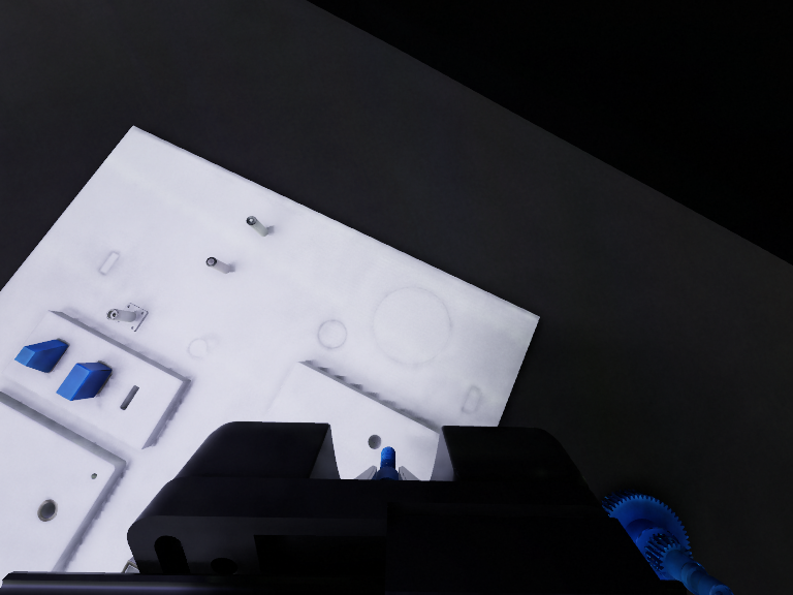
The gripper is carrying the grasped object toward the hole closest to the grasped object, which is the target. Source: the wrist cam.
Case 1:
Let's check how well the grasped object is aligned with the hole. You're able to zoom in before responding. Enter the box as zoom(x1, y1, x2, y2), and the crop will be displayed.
zoom(330, 390, 440, 500)
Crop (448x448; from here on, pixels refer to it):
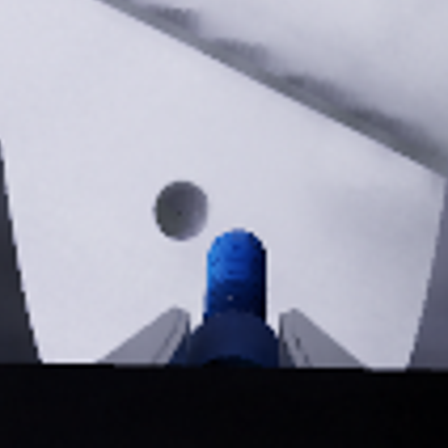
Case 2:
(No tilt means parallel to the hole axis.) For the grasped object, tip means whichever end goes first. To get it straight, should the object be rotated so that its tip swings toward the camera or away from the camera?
Away from the camera
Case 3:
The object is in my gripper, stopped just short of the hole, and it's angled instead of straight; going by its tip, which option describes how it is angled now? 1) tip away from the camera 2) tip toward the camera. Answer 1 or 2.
2
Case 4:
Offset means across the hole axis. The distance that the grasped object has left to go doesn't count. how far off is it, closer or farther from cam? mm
closer, 4.4 mm
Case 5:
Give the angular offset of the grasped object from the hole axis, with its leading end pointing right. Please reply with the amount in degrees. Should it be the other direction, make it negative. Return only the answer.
0
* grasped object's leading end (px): [236, 254]
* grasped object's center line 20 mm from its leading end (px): [232, 357]
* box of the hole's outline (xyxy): [154, 181, 209, 240]
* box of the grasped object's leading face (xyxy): [207, 226, 266, 283]
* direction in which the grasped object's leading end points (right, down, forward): [0.00, -0.07, 1.00]
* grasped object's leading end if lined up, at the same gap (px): [170, 284]
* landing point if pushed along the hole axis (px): [237, 186]
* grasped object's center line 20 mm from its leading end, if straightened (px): [236, 311]
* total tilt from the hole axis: 16 degrees
